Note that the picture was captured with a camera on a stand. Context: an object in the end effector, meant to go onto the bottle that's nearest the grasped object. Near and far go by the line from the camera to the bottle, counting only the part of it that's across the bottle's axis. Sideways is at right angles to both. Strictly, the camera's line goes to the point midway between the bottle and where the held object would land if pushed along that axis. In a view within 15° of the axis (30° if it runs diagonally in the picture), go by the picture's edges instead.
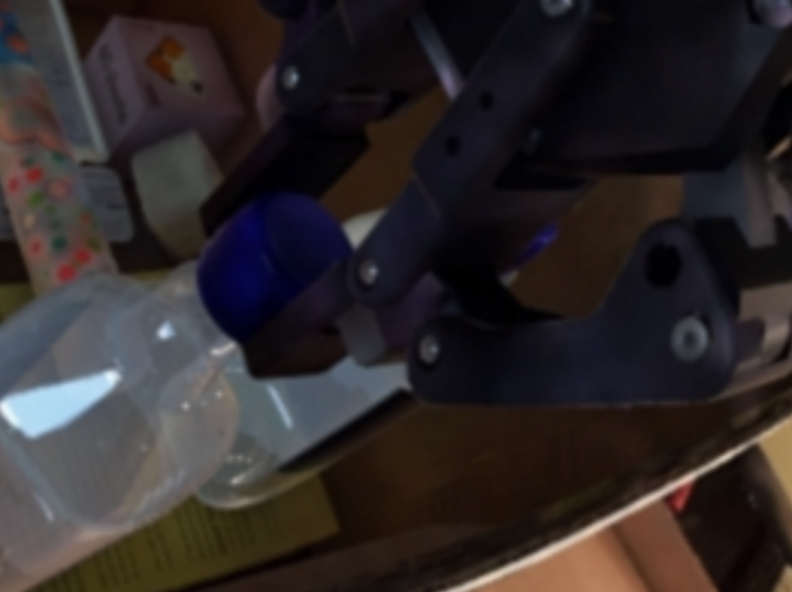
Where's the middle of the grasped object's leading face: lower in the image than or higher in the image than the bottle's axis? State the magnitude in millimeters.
lower, 3.6 mm
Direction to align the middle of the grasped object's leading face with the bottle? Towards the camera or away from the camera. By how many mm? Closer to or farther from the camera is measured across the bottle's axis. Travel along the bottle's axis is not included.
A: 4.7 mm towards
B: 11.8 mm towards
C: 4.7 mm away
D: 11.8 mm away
A
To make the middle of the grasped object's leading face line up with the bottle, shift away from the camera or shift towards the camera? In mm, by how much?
towards, 4.7 mm
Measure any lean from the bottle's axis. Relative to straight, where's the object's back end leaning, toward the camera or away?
It's leaning away from the camera.
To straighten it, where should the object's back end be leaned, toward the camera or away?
It should be leaned toward the camera.
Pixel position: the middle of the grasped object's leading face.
(246, 296)
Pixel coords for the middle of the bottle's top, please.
(213, 304)
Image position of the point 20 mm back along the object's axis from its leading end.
(307, 249)
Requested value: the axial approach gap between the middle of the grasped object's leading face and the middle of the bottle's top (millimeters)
4.1 mm
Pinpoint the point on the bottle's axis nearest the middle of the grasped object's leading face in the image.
(223, 295)
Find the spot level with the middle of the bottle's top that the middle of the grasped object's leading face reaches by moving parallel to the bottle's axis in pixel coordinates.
(236, 305)
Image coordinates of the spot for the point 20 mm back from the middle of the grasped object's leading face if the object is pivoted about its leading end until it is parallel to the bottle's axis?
(297, 248)
